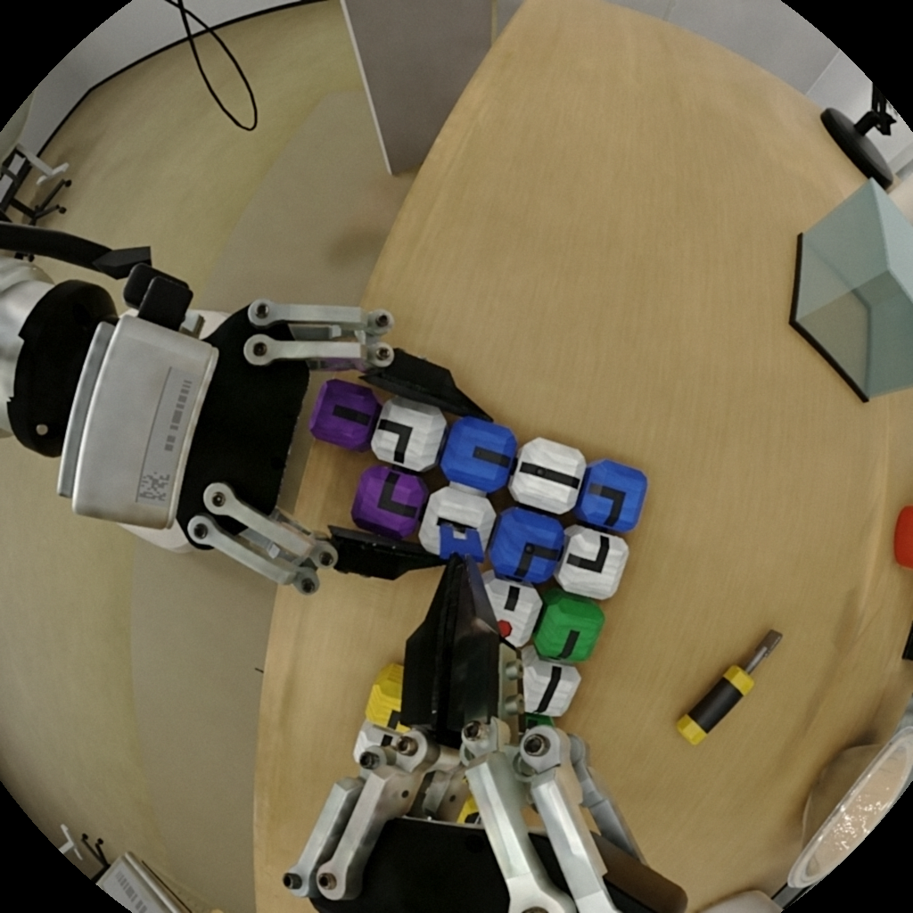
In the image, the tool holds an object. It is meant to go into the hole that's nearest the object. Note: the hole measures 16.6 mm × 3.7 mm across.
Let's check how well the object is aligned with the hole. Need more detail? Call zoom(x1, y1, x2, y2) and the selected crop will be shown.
zoom(400, 470, 500, 570)
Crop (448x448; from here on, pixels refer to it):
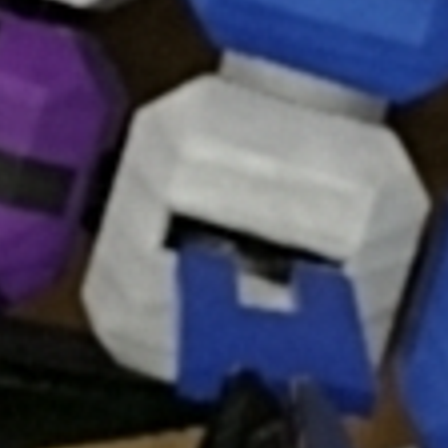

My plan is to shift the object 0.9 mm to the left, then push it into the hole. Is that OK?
Not yet. Swing the object's tail end 5.3 deg to the left and 21.9 deg toward the top of the picture, pivoting on its leading end. Twist it 6.2 deg clockwise, as seen from its tail end. Then make that move, and slide it straight in.

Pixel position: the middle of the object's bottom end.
(260, 261)

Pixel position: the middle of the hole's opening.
(252, 256)

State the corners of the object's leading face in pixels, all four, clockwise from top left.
(180, 239), (344, 263), (339, 282), (176, 259)

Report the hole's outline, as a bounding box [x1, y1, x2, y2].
[159, 209, 345, 302]

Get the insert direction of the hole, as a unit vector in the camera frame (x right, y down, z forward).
[0.04, 0.07, 1.00]

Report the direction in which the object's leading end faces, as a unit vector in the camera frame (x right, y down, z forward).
[-0.06, -0.31, 0.95]

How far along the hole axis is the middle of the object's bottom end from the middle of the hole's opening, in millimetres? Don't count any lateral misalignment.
Hard to tell when looking along the axis: roughly 0 to 9 mm. A side view would help.

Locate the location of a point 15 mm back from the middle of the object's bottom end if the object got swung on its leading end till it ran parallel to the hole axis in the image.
(254, 282)

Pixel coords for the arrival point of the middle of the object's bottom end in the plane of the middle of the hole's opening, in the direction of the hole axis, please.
(261, 257)
